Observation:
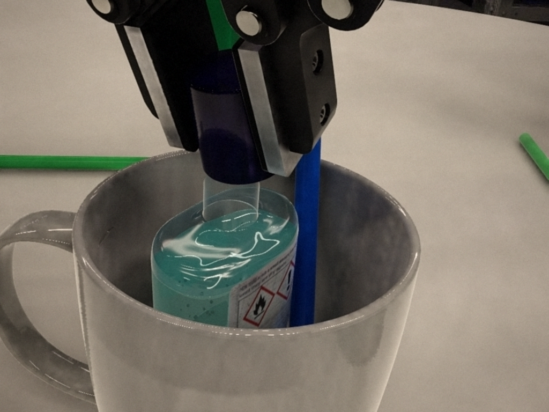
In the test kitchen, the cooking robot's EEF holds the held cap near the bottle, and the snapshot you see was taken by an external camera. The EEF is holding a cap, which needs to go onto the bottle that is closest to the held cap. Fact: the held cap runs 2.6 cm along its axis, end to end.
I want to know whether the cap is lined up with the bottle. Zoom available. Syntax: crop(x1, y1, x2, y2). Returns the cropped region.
crop(110, 30, 390, 310)
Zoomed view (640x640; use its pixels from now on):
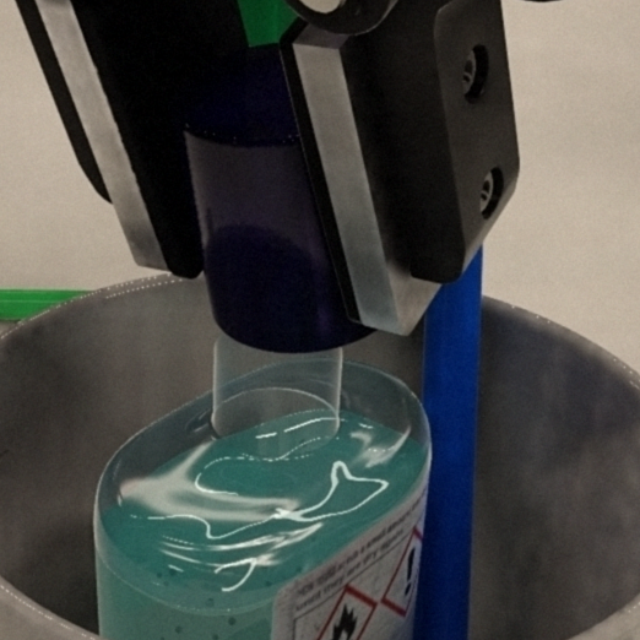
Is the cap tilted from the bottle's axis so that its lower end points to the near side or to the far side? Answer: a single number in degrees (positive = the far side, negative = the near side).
7
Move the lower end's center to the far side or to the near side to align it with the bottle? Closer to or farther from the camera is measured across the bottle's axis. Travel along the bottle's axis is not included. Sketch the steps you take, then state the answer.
Lower end at (308, 296), bottle at (273, 419)
Gap along the axis ≈ 17.3 mm
Pushed straight on, it lands at (301, 424)
Its miss has a component of 3.0 px to the near side
Scale that way ≈ 4.43 px/mm
Offset = 3.0 / 4.43 = 0.7 mm
Answer: Far side
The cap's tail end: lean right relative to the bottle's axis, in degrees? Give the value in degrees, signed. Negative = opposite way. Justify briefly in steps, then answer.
Lower end at (308, 296)
20 mm back along its center line: (286, 141)
If it were straight, that would be at (318, 131)
The difference has a component of 30.9 px left
At about 9.39 px/mm, that's 30.9 / 9.39 = 3.3 mm
Its tail end leans asin(3.3 / 20) = 9° that way, so its lower end points right
Answer: -9
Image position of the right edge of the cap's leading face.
(406, 288)
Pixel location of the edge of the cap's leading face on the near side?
(308, 355)
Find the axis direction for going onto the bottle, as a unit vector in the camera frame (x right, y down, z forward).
[-0.07, 0.85, 0.52]
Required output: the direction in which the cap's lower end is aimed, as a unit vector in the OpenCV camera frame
[0.09, 0.78, 0.63]
